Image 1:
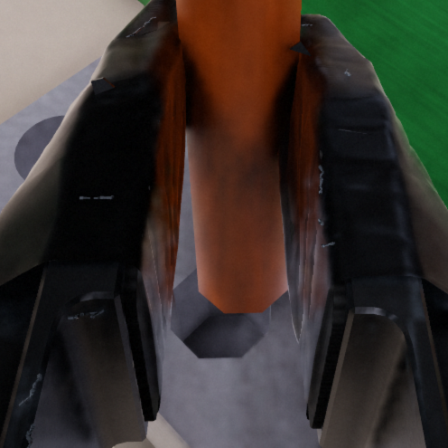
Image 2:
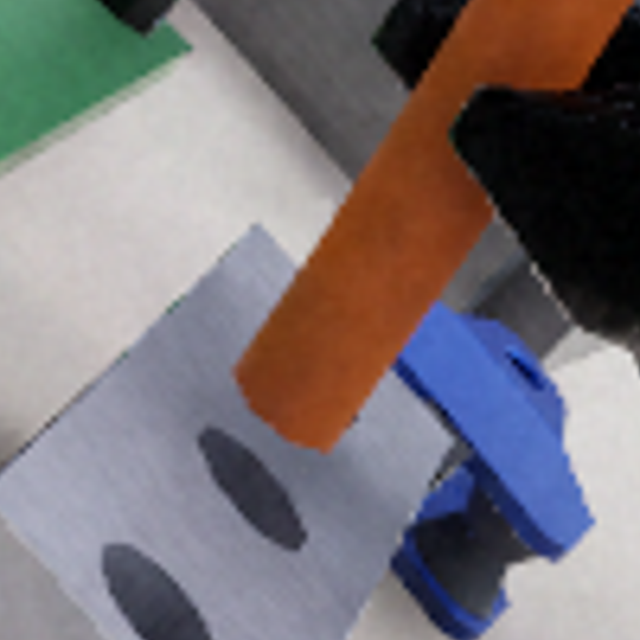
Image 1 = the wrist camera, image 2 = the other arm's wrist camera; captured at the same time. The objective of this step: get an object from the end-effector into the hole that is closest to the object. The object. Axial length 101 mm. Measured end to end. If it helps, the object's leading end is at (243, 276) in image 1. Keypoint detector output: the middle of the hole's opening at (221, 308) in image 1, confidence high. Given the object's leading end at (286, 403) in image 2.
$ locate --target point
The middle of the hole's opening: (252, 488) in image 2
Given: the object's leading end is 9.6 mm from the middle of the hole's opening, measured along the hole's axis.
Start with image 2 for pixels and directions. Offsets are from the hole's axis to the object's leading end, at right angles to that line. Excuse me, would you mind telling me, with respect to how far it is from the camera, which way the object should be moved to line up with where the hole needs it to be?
Nearer the camera
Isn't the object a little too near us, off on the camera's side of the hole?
No
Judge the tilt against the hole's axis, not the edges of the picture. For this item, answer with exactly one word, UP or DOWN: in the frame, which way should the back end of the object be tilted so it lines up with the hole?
DOWN
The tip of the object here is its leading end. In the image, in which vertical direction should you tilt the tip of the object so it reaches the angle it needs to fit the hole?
Up
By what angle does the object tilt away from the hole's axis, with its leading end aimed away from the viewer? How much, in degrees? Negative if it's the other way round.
+10
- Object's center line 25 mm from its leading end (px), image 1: (242, 175)
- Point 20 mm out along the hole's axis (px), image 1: (217, 260)
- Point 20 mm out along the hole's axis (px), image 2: (368, 372)
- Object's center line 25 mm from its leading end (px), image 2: (398, 239)
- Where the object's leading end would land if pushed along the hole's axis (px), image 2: (231, 458)
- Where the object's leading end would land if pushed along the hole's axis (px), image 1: (244, 298)
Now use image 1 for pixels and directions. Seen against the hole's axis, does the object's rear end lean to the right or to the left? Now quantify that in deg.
1 degree right
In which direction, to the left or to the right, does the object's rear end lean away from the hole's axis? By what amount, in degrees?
1 degree right
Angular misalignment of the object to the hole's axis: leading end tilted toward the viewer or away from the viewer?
Toward
